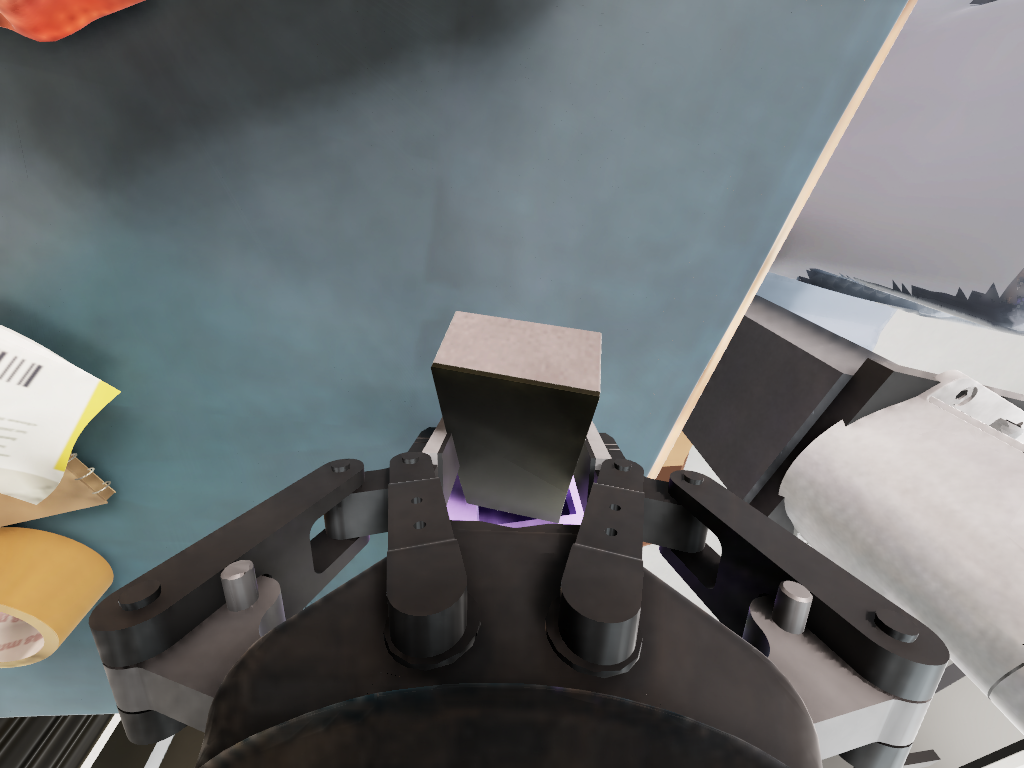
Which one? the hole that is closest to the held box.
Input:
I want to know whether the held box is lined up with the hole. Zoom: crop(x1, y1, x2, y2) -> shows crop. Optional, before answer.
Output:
crop(420, 320, 670, 570)
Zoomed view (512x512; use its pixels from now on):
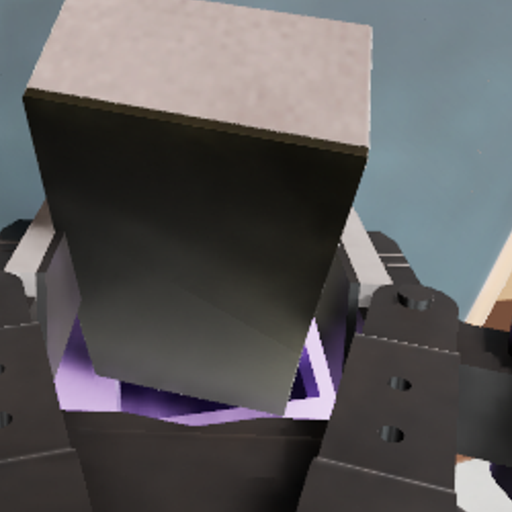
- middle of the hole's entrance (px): [212, 357]
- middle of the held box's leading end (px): [198, 348]
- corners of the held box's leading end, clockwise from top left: [121, 286], [297, 322], [284, 417], [95, 375]
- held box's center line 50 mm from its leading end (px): [201, 257]
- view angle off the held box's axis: 21 degrees
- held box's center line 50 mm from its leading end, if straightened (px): [197, 257]
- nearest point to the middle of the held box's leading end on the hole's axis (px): [212, 355]
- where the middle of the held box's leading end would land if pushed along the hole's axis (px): [198, 350]
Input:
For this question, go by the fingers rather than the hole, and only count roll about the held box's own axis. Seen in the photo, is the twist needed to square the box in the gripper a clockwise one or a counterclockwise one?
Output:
It's a counterclockwise twist.
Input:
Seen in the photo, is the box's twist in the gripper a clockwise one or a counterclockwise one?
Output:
It's a clockwise twist.
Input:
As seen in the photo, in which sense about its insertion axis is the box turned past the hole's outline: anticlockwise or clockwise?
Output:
clockwise
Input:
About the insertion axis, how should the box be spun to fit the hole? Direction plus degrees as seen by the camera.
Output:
CCW 20°
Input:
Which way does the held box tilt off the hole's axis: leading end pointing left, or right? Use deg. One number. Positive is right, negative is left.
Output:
-1
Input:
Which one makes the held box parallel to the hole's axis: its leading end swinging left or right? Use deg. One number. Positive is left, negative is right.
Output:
-1
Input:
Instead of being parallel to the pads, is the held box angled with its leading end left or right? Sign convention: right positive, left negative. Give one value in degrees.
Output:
0
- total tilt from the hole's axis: 1 degree
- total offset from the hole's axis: 3.9 mm
